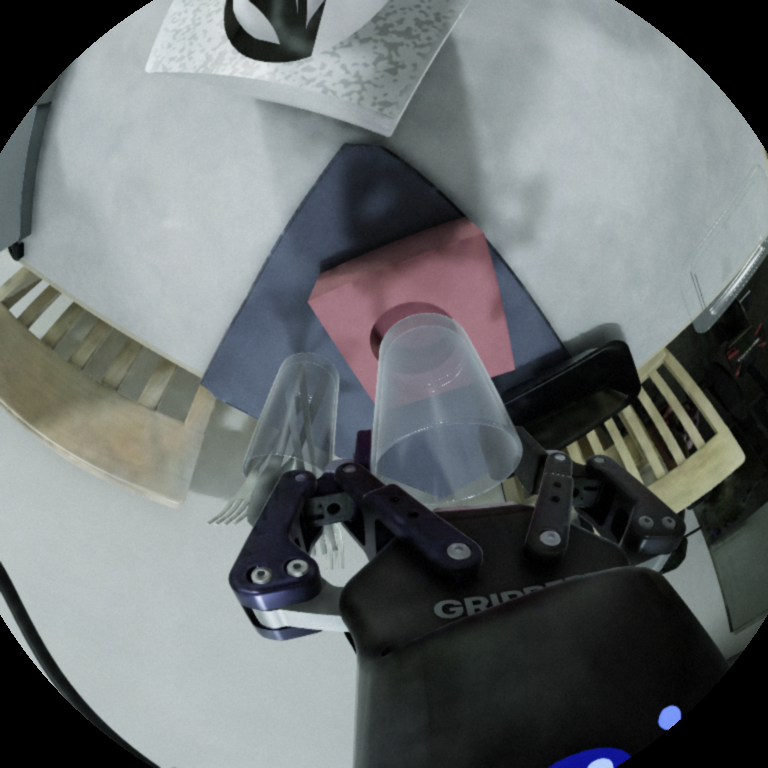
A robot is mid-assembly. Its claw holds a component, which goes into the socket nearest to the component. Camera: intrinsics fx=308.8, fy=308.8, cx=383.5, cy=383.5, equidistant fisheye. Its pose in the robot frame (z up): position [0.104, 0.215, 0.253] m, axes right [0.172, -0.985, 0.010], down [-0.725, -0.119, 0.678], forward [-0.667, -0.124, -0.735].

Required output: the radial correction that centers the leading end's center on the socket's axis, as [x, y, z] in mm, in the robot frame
[-6.7, 4.2, 0.0]
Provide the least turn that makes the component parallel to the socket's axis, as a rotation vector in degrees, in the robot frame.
[-1, -1, 0]
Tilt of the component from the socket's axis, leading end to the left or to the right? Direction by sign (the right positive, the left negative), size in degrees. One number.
-1
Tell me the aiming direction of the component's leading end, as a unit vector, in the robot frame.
[-0.01, 0.01, -1.00]
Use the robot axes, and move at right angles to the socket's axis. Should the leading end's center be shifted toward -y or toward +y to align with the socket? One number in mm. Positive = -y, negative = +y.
-4
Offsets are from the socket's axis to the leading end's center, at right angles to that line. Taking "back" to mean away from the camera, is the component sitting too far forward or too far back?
too far forward
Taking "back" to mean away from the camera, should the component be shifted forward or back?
back
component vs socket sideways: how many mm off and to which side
6 mm, right
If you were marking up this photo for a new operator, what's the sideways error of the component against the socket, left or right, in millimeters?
Right, 6 mm
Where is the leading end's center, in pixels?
(424, 351)
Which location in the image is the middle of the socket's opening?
(414, 341)
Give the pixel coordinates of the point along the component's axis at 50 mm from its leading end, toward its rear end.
(435, 401)
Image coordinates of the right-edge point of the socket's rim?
(457, 333)
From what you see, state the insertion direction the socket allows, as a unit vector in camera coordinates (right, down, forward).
[-0.01, -0.68, 0.73]
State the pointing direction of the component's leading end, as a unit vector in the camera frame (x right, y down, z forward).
[-0.02, -0.67, 0.74]
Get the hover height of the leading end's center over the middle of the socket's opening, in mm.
21 mm
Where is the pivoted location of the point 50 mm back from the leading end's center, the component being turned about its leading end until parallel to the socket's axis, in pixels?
(433, 402)
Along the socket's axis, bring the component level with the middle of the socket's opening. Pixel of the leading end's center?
(421, 334)
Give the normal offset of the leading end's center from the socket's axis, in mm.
8 mm
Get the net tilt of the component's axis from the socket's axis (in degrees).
1°
